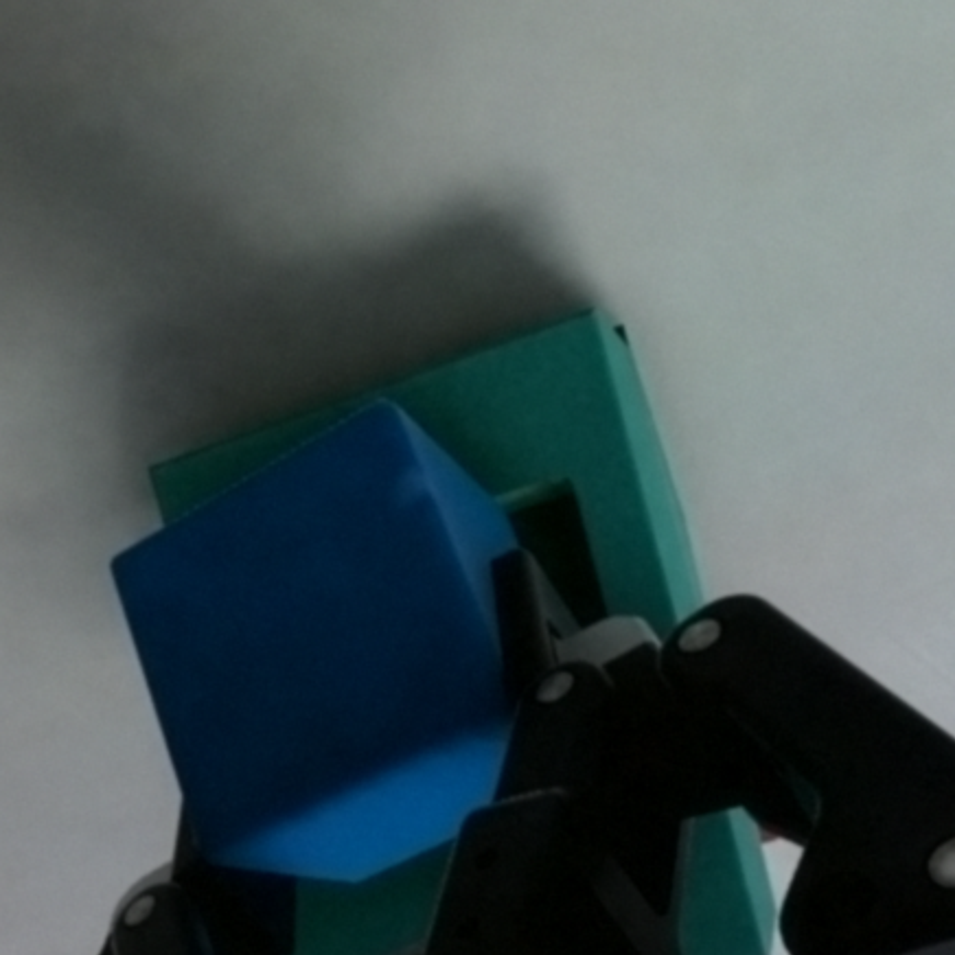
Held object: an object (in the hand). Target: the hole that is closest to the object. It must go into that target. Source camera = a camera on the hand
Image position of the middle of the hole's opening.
(470,657)
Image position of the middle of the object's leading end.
(429,694)
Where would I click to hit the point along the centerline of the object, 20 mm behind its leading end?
(380,671)
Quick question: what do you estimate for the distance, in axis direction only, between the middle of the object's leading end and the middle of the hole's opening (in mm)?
8.3
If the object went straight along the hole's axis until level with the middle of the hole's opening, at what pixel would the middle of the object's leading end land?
(442,691)
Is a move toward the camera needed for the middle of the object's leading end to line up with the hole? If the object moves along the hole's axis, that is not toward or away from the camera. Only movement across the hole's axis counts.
yes
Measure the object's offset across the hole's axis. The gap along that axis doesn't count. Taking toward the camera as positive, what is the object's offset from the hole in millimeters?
-6.5 mm
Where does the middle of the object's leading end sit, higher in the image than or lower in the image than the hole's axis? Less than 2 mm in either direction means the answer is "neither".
lower
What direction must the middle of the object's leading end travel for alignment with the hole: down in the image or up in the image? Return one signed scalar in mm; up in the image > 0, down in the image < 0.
+4.6
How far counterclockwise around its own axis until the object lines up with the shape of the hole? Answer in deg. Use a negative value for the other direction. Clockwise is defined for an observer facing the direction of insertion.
-11.4
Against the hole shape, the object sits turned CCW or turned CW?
CCW
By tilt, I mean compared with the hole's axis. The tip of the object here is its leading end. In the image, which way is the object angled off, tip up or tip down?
Tip down
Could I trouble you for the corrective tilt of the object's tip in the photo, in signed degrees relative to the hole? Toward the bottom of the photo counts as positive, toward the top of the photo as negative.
-16.5°
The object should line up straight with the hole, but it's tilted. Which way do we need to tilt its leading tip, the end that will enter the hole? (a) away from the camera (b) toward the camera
a
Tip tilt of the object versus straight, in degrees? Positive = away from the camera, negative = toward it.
-2.1°
